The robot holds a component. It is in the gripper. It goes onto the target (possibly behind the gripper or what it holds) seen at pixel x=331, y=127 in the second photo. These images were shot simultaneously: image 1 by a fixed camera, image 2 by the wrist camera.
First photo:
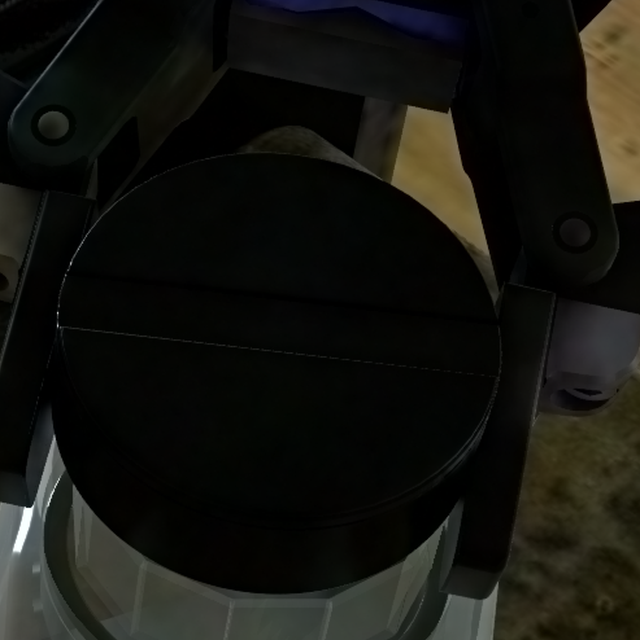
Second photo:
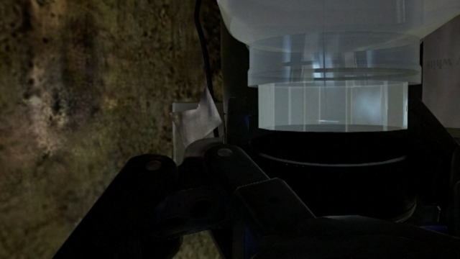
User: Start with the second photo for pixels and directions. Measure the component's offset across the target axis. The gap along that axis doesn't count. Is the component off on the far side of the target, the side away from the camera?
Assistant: No
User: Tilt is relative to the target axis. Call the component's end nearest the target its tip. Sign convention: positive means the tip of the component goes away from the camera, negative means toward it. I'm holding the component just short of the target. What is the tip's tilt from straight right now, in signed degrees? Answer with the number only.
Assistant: -7.7
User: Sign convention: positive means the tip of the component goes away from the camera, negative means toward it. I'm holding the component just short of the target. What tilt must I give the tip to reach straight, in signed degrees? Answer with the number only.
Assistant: 7.7
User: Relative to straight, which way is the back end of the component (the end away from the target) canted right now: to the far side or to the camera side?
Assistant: Far side
